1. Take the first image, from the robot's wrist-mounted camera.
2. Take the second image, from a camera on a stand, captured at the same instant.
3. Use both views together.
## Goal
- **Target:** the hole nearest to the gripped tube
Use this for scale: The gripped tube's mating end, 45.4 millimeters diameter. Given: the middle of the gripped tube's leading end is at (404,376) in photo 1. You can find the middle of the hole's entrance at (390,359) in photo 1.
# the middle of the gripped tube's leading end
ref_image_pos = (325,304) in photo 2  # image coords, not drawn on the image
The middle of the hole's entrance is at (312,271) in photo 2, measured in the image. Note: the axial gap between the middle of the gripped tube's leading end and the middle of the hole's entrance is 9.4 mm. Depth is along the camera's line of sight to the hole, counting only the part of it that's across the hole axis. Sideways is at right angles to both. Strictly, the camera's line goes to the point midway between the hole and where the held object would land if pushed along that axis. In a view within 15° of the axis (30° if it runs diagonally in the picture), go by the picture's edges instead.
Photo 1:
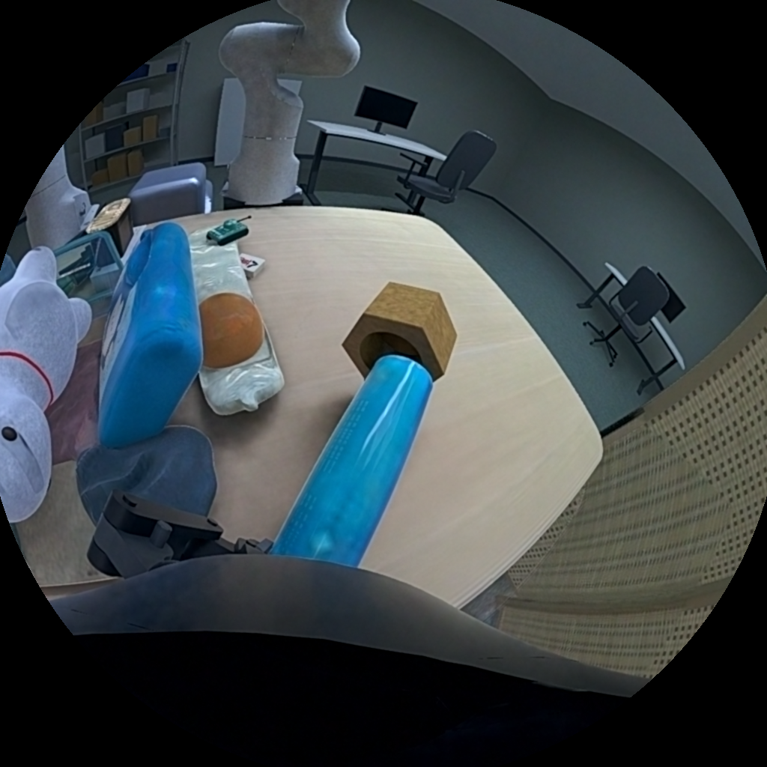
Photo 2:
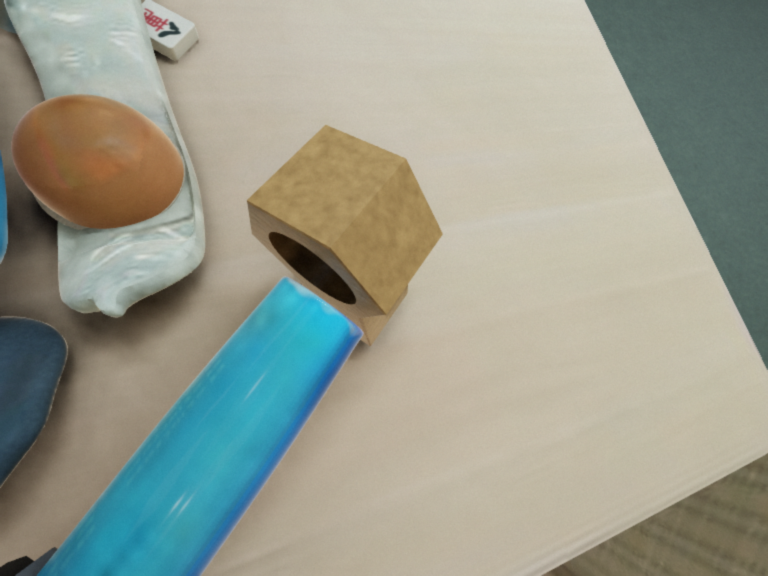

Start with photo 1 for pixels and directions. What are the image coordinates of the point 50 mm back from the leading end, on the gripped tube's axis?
(374,437)

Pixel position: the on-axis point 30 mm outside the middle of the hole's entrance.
(373,388)

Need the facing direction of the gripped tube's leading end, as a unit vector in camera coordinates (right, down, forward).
[0.40, -0.76, 0.52]

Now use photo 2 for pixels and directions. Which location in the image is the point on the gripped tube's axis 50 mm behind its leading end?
(250,403)

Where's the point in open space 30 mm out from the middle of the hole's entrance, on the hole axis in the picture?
(268,323)

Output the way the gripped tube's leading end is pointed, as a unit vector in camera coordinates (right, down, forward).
[0.56, -0.80, 0.21]

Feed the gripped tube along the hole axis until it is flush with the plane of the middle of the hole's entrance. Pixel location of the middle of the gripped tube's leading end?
(337,288)

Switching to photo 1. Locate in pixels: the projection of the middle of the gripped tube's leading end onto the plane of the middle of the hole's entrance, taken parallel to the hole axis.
(408,367)

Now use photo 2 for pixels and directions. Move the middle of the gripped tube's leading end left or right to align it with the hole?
Left

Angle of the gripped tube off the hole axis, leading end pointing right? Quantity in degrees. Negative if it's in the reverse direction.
-2

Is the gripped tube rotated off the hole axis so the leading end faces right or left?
Left

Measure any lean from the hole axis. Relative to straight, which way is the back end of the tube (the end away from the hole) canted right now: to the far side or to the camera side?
Far side

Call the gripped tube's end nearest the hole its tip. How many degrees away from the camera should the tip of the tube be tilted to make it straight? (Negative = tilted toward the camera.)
6°
